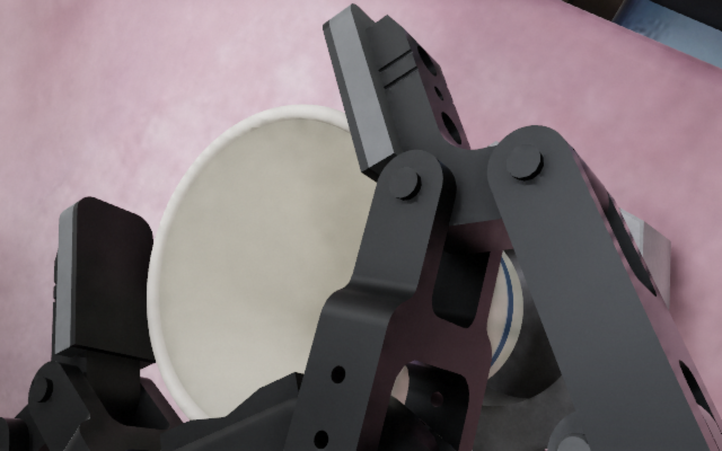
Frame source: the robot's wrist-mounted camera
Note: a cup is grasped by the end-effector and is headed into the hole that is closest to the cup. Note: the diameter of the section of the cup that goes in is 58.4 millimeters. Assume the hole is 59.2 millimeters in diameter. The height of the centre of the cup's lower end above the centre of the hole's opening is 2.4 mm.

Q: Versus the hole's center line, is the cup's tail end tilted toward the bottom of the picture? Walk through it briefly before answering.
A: Leading end at (442, 307)
50 mm back along its center line: (354, 289)
If it were straight, that would be at (354, 298)
The difference has a component of 8.6 px toward the top of the picture
At about 4.06 px/mm, that's 8.6 / 4.06 = 2.1 mm
Its tail end leans asin(2.1 / 50) = 2° that way, so its leading end points toward the bottom of the picture
Final answer: no
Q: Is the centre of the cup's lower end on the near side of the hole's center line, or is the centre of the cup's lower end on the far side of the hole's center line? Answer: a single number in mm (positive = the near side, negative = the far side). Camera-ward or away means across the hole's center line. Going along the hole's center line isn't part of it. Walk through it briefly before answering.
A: Leading end at (442, 307), hole at (486, 304)
Gap along the axis ≈ 2.4 mm
Pushed straight in, it lands at (445, 307)
Its miss has a component of 40.7 px to the far side
Scale that way ≈ 3.05 px/mm
Offset = 40.7 / 3.05 = 13.3 mm
Final answer: -13.3
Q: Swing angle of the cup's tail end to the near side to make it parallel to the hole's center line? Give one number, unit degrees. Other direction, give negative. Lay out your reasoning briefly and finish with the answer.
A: Leading end at (442, 307)
50 mm back along its center line: (354, 289)
If it were straight, that would be at (354, 298)
The difference has a component of 1.3 px to the far side
At about 3.4 px/mm, that's 1.3 / 3.4 = 0.4 mm
Its tail end leans asin(0.4 / 50) = 0° that way
Final answer: 0
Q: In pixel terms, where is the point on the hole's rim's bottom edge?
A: (477, 404)
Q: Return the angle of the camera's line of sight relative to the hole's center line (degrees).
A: 22
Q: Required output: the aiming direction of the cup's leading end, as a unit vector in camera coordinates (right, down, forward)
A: [0.53, 0.18, 0.83]
